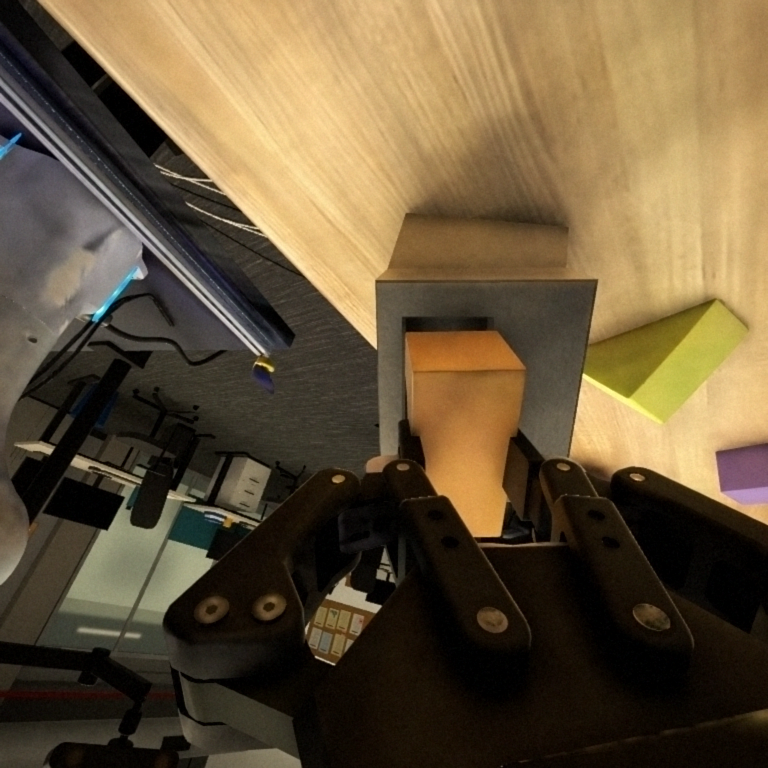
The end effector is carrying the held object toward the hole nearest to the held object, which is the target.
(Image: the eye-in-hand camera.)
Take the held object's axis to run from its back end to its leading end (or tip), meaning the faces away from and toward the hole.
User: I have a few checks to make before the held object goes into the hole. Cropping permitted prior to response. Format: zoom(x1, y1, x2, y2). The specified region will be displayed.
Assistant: zoom(320, 170, 620, 470)
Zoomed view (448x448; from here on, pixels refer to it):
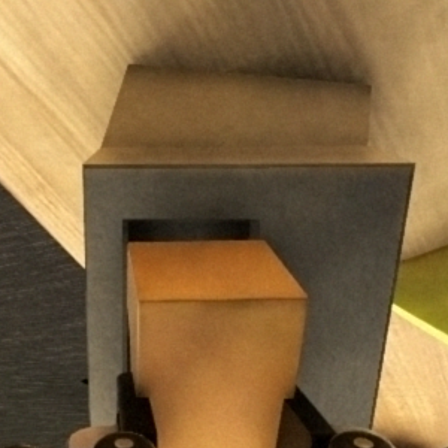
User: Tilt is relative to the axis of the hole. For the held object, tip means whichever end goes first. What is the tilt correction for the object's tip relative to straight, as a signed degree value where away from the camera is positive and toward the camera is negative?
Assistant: +6.2°
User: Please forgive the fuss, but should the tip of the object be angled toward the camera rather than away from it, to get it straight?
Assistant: No
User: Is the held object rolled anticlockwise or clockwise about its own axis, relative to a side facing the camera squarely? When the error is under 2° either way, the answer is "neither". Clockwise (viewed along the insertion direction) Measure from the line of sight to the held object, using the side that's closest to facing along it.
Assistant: Clockwise
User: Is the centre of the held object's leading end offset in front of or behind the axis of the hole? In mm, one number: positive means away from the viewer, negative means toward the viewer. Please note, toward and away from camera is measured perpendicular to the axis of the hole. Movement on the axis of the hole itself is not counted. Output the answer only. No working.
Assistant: 2.1
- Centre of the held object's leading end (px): [187, 358]
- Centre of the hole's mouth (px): [185, 343]
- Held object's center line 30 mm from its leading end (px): [204, 418]
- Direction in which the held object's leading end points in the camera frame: [-0.02, -0.45, 0.89]
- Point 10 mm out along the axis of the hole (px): [185, 356]
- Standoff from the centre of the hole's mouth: 7.0 mm
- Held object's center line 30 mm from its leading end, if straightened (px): [189, 408]
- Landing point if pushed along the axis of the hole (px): [187, 349]
